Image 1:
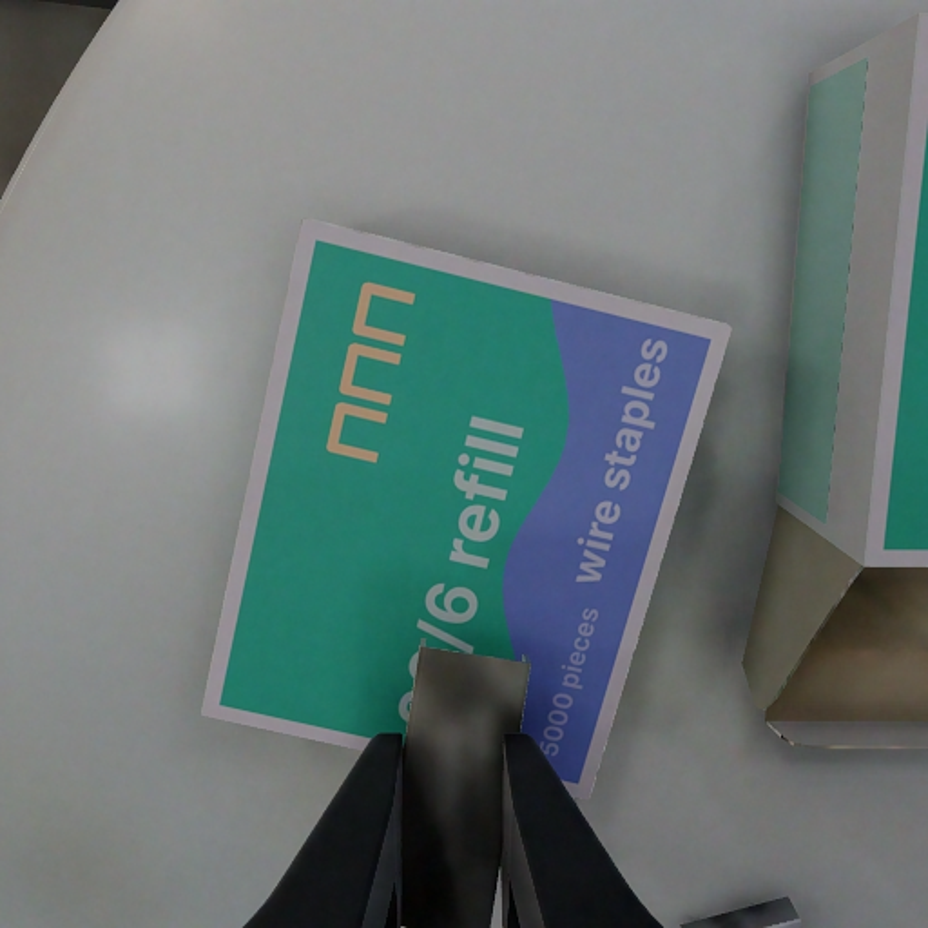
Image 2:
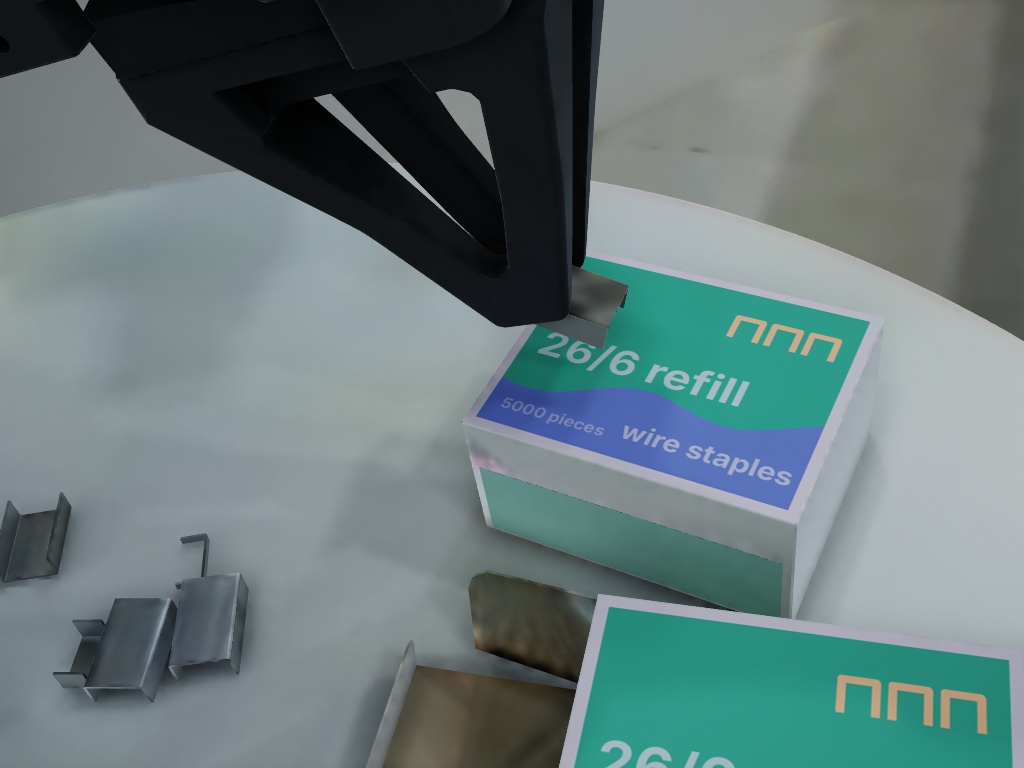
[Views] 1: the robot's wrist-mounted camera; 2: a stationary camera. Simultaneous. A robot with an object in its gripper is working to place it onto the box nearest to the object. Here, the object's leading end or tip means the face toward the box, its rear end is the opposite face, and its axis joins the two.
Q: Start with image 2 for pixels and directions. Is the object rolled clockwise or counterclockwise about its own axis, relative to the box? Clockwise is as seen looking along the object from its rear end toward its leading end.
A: Counterclockwise
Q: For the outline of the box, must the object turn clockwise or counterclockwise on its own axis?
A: Clockwise
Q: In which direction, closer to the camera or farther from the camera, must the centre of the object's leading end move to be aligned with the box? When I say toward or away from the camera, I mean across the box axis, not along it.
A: Closer
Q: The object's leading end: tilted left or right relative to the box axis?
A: Left
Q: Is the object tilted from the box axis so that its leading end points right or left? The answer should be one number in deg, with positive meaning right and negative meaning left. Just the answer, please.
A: -14
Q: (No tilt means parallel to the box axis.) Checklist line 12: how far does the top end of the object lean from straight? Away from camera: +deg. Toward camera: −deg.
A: -3°
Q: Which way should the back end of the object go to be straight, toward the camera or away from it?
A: Away from the camera, by 3°.
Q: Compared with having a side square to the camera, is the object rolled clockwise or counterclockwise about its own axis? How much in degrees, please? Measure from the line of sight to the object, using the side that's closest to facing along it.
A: 15° clockwise
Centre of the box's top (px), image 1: [455, 529]
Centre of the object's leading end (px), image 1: [454, 775]
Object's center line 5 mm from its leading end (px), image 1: [454, 789]
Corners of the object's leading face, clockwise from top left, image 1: [421, 637], [527, 654], [487, 915], [380, 898]
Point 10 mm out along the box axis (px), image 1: [455, 553]
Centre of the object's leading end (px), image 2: [538, 300]
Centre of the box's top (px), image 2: [674, 368]
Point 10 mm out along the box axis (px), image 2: [672, 331]
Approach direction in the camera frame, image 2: [0.13, 0.68, 0.72]
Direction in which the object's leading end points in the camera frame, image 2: [-0.11, 0.65, 0.76]
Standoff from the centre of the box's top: 16 mm
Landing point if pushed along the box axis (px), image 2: [548, 358]
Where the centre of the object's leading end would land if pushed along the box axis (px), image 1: [454, 712]
